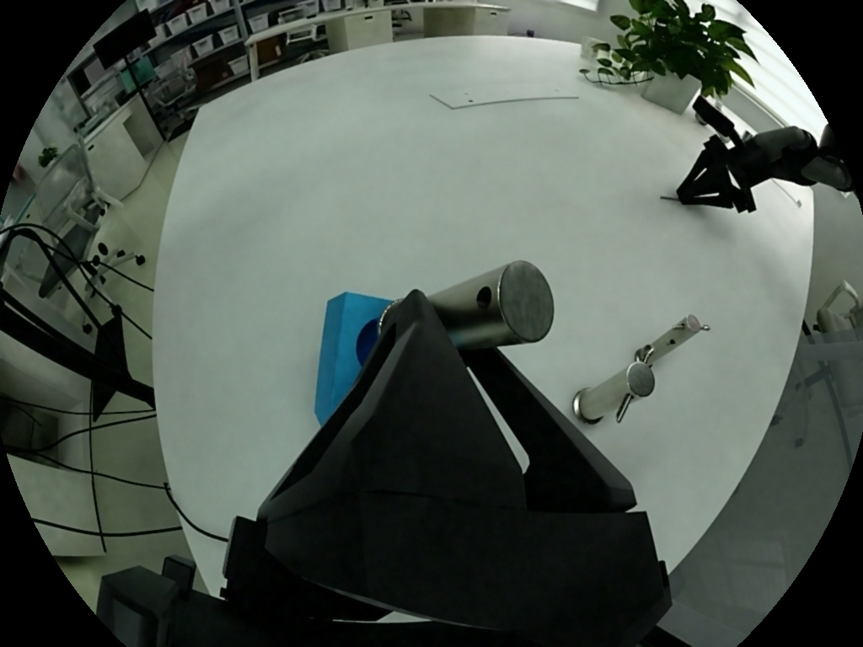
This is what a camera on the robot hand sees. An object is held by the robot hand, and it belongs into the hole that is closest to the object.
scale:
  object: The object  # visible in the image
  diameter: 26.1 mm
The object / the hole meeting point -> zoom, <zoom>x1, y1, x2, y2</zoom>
<zoom>310, 200, 610, 500</zoom>
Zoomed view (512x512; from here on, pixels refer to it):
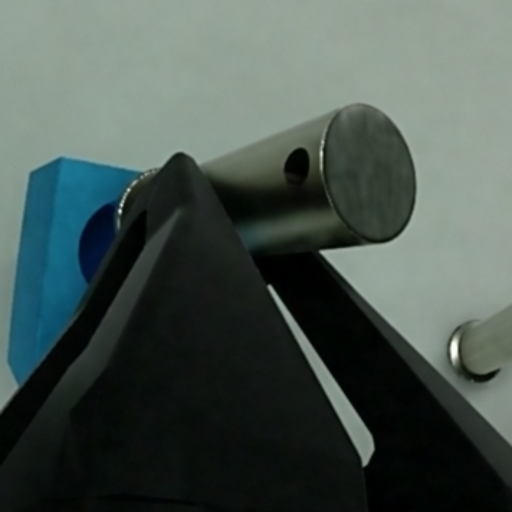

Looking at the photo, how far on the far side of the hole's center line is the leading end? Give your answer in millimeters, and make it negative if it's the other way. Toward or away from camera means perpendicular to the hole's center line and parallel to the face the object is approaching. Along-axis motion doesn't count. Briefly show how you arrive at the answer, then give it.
Leading end at (165, 223), hole at (131, 252)
Gap along the axis ≈ 13.7 mm
Pushed straight in, it lands at (143, 222)
Its miss has a component of 9.4 px farther from the camera
Scale that way ≈ 3.62 px/mm
Offset = 9.4 / 3.62 = 2.6 mm
Answer: 2.6

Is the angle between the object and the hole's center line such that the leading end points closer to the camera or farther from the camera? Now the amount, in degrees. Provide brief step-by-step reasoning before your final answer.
If it were straight, the object would be seen about 24° from end-on
It's seen about 26° from end-on
Its tail end leans 26 - 24 = 2° farther from the camera, so its leading end points closer to the camera
Answer: 2 degrees closer

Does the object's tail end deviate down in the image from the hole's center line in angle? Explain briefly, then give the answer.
Leading end at (165, 223)
50 mm back along its center line: (305, 188)
If it were straight, that would be at (297, 228)
The difference has a component of 40.9 px up in the image
At about 6.48 px/mm, that's 40.9 / 6.48 = 6.3 mm
Its tail end leans asin(6.3 / 50) = 7° that way, so its leading end points down in the image
Answer: No
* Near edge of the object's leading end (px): (113, 216)
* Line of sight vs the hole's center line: 20 degrees
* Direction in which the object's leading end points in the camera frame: [-0.50, 0.13, 0.85]
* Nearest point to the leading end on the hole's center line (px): (151, 256)
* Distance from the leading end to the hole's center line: 8.4 mm
